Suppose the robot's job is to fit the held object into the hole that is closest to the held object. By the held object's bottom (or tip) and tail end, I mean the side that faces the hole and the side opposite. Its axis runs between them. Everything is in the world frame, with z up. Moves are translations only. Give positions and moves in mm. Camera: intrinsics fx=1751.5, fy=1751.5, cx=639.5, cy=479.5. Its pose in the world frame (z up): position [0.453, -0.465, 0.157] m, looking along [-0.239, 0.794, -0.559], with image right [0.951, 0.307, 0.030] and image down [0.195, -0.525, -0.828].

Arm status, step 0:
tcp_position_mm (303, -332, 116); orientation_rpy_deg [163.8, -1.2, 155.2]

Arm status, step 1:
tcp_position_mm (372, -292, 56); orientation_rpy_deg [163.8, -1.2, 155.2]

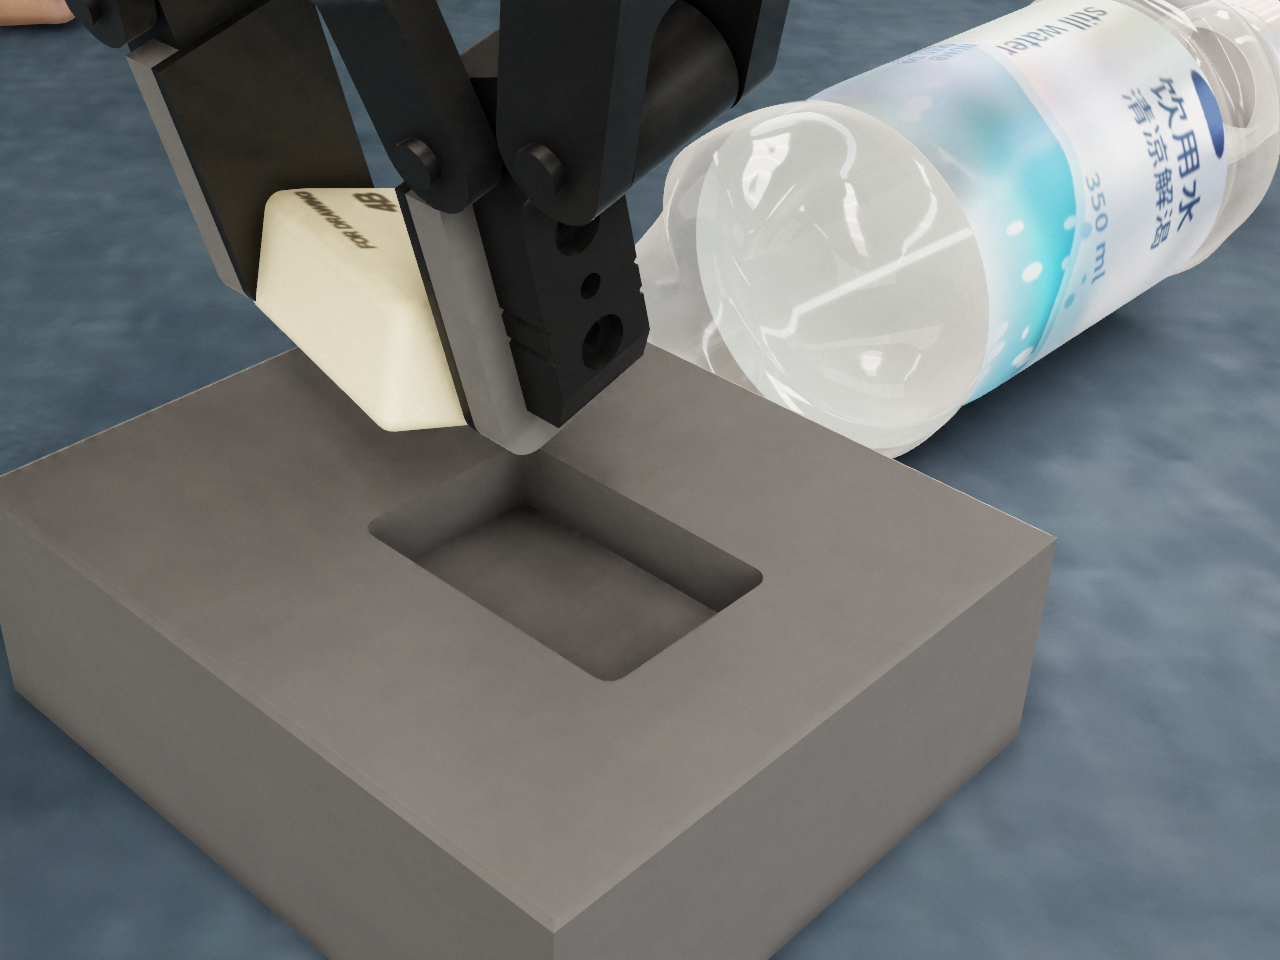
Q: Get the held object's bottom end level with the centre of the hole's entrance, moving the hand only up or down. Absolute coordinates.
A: (372, -292, 42)
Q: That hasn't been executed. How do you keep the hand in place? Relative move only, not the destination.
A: (0, 0, 0)
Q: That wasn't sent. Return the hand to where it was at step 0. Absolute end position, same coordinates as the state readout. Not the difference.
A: (303, -332, 116)
